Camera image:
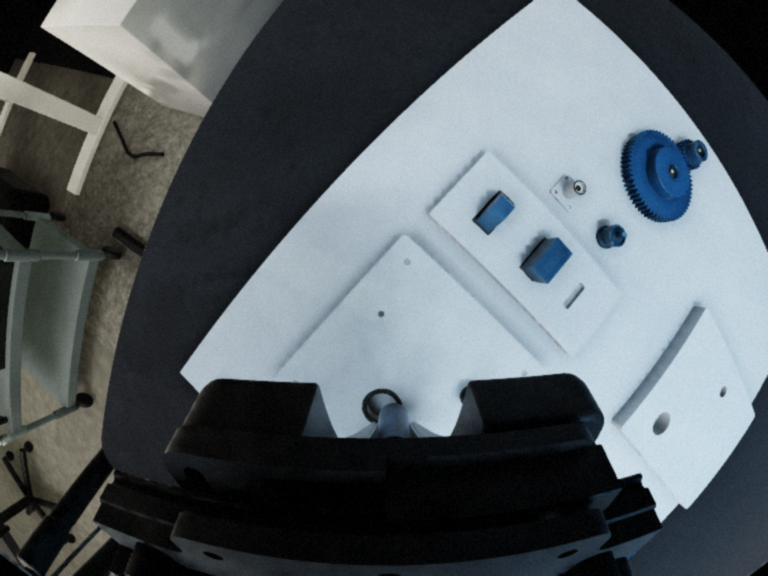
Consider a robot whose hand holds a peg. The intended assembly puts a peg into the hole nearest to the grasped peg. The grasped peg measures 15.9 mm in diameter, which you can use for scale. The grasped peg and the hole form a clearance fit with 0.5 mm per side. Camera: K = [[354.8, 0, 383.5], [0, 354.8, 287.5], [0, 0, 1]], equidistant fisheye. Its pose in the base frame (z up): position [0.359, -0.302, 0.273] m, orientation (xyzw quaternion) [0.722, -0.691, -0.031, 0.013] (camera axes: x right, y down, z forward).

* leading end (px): [393, 416]
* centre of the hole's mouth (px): [382, 407]
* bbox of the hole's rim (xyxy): [366, 393, 397, 421]
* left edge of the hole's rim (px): [366, 406]
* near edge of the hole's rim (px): [382, 393]
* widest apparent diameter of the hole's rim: 31 px
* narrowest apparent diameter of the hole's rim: 28 px
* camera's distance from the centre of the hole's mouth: 19.8 cm
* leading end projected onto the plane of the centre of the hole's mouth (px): [393, 413]
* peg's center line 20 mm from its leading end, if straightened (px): [393, 433]
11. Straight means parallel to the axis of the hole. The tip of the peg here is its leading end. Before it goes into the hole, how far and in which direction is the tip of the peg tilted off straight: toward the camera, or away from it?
6° away from the camera
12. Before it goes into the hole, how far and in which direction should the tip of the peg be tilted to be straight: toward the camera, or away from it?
6° toward the camera
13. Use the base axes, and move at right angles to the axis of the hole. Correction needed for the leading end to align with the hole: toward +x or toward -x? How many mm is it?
3.4 mm +x
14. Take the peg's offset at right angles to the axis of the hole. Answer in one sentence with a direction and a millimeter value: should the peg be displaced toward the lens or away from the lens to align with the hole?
It should be displaced 3.4 mm toward the lens.
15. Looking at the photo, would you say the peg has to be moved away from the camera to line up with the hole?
No
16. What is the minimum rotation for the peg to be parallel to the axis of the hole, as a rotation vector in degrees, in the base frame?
[0, -6, 0]
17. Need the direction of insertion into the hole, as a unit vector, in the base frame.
[0.00, 0.00, -1.00]
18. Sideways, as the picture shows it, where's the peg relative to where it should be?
Too far right
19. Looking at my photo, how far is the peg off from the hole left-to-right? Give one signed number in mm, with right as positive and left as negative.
+6.5 mm
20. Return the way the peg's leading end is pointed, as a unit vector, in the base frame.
[-0.10, 0.00, -0.99]
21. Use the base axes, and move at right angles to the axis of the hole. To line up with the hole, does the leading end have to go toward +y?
yes
